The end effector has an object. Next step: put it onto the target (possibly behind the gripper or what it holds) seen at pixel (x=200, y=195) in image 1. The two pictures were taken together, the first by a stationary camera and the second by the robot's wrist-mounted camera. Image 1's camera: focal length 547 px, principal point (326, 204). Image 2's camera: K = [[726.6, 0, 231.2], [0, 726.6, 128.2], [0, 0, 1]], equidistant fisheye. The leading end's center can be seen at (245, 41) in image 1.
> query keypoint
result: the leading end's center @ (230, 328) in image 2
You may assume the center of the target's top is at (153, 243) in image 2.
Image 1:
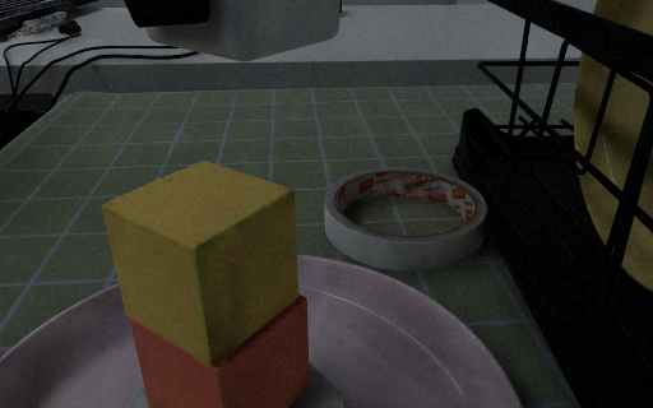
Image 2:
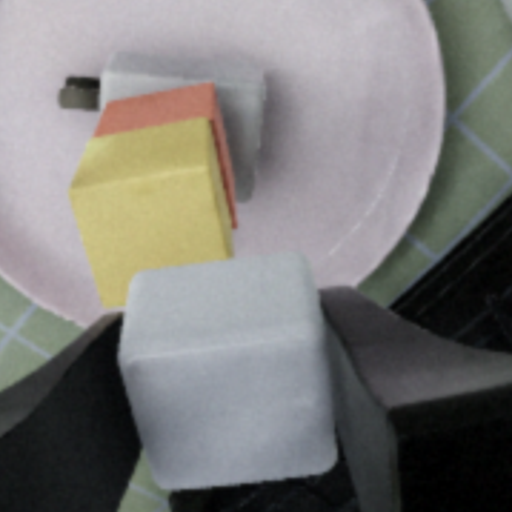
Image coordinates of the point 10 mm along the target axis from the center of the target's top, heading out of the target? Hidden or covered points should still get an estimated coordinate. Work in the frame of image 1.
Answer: (195, 158)

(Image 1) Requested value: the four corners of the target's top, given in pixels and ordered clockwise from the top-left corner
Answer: (98, 203), (203, 158), (296, 188), (195, 247)

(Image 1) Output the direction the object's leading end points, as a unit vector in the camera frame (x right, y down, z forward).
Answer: [0.00, 0.88, 0.48]

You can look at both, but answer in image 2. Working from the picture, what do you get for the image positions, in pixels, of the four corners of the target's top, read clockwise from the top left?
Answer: (64, 191), (209, 165), (237, 290), (103, 312)

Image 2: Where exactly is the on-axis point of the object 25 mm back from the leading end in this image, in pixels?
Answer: (234, 416)

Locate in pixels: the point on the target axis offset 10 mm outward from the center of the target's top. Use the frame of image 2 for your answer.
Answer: (150, 264)

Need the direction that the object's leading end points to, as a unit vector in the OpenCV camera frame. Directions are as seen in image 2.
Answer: [-0.03, -0.36, 0.93]

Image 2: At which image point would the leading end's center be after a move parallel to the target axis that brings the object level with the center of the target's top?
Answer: (226, 241)

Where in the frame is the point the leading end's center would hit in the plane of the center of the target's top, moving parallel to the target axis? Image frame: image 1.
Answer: (255, 175)

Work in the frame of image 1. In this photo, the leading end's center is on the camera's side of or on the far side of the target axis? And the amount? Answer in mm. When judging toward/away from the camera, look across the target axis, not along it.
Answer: Far side, 9.4 mm

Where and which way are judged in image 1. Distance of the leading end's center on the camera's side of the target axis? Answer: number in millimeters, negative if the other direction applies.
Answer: -9.4

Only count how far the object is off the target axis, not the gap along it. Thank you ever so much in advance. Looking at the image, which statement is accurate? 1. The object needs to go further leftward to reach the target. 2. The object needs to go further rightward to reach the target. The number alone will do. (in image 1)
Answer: 1

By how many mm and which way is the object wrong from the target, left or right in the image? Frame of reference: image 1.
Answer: 14.5 mm right
